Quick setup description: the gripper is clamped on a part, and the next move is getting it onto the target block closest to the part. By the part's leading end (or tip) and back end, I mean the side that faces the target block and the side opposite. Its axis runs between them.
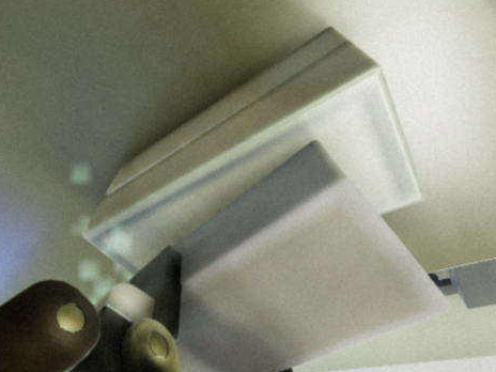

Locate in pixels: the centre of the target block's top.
(223, 222)
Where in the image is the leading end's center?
(216, 282)
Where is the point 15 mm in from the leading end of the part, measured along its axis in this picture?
(213, 310)
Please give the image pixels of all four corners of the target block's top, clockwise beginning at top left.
(79, 236), (382, 61), (429, 201), (152, 293)
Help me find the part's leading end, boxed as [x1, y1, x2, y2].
[88, 136, 402, 360]
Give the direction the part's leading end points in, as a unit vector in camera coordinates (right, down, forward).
[0.15, -0.51, 0.85]
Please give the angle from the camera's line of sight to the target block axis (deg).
43
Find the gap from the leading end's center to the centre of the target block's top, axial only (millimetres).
11
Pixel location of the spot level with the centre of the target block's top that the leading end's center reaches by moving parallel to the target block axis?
(218, 261)
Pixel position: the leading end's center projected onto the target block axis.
(221, 242)
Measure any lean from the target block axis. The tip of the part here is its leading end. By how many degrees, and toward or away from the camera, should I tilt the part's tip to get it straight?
10 degrees, toward the camera.
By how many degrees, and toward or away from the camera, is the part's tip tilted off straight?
10 degrees, away from the camera.
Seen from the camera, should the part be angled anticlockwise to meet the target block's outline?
No
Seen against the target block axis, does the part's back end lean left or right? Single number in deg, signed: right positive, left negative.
0
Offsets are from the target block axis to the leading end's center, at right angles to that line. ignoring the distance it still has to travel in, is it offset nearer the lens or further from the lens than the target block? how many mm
further from the lens, 25 mm
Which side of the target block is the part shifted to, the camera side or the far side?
The far side, 25 mm.
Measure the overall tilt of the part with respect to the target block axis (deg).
10
